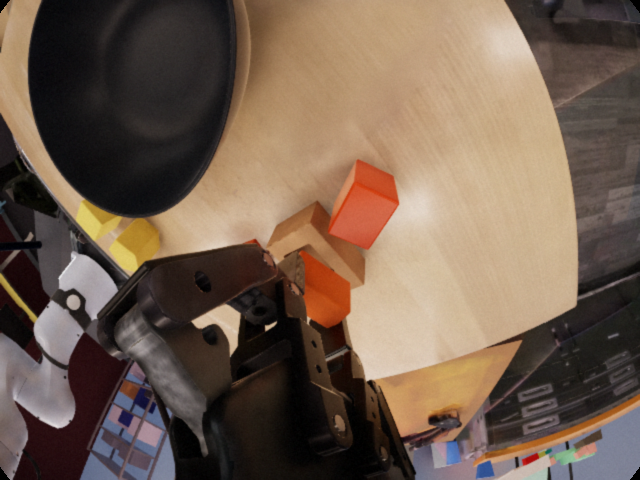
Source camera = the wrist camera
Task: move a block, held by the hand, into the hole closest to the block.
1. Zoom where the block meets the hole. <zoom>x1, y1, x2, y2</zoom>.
<zoom>250, 170, 420, 340</zoom>
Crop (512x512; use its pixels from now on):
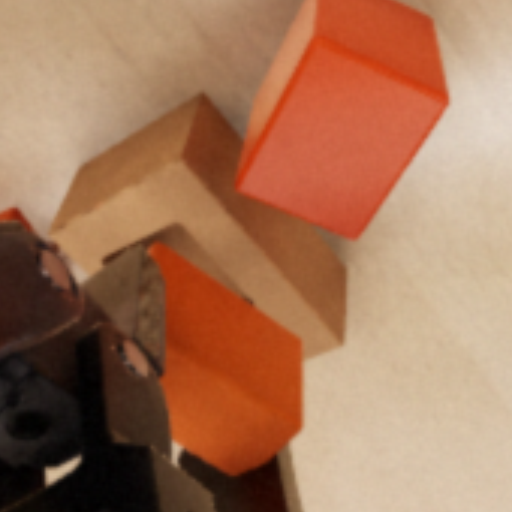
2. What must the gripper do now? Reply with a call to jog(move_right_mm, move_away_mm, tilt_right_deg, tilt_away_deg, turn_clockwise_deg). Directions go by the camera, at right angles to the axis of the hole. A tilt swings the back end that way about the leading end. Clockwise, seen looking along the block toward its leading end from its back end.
jog(-3.3, 15.7, -1, 12, 17)
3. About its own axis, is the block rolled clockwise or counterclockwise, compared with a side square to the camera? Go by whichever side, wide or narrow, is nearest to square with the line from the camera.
Clockwise
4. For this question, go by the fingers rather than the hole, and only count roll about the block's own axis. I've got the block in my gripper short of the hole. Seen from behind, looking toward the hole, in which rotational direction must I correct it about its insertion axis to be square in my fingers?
Clockwise
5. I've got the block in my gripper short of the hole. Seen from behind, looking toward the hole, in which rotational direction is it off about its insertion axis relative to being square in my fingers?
Counter-clockwise
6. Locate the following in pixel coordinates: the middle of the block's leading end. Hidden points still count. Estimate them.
[205, 320]
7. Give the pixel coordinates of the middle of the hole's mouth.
[193, 300]
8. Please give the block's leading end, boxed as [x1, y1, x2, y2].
[102, 235, 307, 396]
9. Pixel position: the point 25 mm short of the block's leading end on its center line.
[190, 400]
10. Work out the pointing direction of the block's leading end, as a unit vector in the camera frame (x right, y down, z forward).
[0.10, -0.44, 0.89]
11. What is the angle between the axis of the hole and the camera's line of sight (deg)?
45°
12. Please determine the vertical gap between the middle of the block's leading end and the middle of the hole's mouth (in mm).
20.5 mm
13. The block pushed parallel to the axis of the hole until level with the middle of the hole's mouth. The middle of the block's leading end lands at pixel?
[219, 254]
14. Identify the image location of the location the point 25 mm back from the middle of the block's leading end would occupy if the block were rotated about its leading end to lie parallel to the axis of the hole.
[182, 418]
